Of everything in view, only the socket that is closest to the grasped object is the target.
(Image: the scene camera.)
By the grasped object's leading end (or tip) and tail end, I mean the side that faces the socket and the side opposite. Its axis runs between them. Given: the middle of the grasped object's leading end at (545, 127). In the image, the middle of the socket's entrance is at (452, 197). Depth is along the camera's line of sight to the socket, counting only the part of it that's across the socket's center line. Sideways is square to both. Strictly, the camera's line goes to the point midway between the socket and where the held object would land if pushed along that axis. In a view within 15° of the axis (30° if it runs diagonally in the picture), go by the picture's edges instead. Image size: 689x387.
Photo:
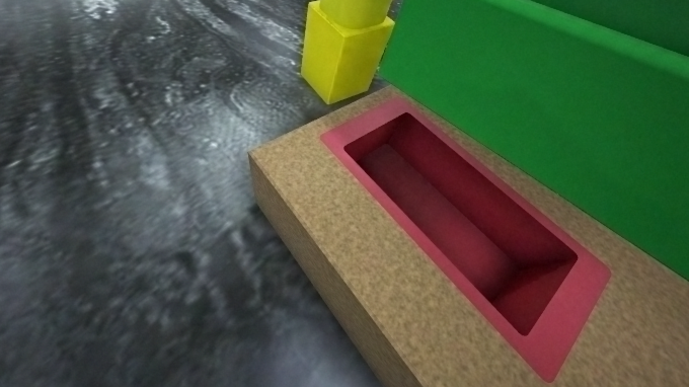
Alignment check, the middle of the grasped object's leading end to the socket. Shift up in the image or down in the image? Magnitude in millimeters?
1.1 mm down
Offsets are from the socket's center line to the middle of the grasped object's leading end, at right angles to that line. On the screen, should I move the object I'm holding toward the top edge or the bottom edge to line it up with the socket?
bottom
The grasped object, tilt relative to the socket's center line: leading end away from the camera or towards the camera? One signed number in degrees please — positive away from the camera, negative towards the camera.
0
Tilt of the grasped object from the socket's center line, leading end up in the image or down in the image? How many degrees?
5° down
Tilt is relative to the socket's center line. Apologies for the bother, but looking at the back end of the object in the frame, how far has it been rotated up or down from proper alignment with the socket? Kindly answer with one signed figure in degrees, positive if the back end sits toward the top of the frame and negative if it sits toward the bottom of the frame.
+5°
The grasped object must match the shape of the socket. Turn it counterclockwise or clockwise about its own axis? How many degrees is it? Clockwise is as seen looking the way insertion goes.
1° clockwise
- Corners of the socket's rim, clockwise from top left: (341, 147), (407, 111), (579, 256), (525, 339)
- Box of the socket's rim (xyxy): [341, 111, 579, 339]
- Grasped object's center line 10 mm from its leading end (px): (604, 80)
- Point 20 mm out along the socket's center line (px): (511, 157)
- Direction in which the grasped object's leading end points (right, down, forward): [-0.05, 0.54, 0.84]
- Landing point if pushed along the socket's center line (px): (451, 193)
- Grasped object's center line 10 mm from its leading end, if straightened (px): (609, 82)
